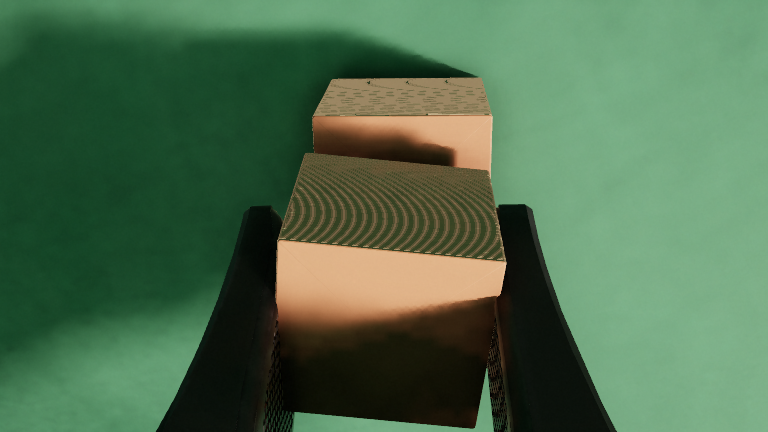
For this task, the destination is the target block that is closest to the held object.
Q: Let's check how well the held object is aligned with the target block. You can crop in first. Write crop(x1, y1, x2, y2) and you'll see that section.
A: crop(170, 60, 530, 420)
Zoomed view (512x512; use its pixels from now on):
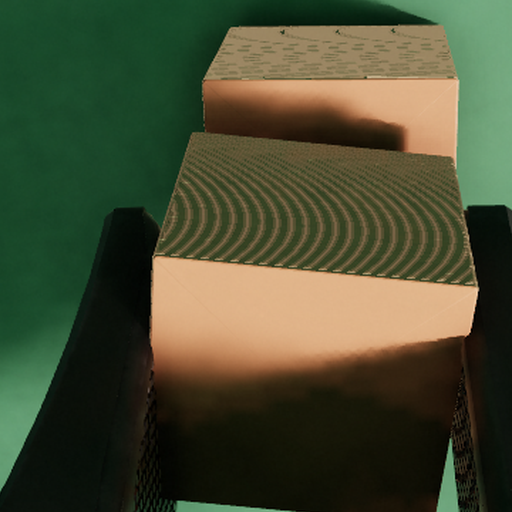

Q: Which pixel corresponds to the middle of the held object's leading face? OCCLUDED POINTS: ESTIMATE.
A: [311, 253]

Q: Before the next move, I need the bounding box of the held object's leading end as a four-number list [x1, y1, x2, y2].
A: [181, 129, 454, 364]

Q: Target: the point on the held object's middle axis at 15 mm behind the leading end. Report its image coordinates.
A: [307, 320]

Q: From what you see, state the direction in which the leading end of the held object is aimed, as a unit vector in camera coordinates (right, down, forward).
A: [0.04, -0.47, 0.88]

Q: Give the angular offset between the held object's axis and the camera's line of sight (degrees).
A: 29

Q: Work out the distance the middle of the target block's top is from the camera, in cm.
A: 14.0 cm

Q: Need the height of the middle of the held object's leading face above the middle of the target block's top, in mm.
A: 5

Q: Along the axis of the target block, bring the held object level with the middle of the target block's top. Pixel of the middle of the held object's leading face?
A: [313, 238]

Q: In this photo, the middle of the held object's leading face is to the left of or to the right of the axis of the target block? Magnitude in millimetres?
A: 2 mm left

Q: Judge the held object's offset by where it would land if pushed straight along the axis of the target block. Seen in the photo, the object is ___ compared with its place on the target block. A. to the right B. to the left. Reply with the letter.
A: B

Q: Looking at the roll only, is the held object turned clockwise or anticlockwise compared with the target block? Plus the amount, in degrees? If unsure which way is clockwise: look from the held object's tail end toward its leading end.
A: 7° clockwise

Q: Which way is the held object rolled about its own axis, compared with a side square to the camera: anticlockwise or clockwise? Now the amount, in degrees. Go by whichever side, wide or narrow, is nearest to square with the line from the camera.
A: 2° clockwise

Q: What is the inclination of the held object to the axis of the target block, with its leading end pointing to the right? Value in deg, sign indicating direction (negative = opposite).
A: -1

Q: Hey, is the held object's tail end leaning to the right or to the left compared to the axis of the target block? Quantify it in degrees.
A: 1° right

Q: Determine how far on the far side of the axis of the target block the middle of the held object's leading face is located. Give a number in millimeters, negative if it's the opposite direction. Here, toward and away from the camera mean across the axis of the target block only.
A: 6

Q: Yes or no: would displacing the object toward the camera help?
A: Yes

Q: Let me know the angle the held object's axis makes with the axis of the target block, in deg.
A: 6
